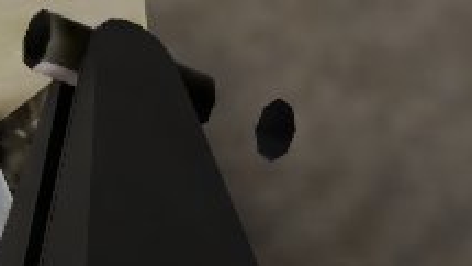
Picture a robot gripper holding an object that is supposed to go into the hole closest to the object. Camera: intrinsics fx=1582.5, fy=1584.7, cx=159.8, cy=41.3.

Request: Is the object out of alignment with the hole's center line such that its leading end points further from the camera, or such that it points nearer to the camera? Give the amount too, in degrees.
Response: 5 degrees nearer
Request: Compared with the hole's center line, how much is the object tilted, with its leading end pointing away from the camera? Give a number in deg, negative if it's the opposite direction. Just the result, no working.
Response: -5
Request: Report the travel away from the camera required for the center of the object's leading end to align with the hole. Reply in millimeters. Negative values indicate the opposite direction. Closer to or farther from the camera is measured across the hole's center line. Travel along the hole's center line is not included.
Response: 2.6
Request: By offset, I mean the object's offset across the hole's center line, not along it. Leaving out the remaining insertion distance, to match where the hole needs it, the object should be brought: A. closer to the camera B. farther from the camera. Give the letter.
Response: B
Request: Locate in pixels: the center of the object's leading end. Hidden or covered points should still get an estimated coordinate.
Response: (200, 100)
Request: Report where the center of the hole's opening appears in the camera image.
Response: (275, 129)
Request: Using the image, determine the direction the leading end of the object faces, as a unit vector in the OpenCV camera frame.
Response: [0.80, 0.32, 0.51]
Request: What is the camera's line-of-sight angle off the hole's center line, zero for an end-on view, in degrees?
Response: 49
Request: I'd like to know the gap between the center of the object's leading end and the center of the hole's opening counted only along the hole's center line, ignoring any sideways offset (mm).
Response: 11.2
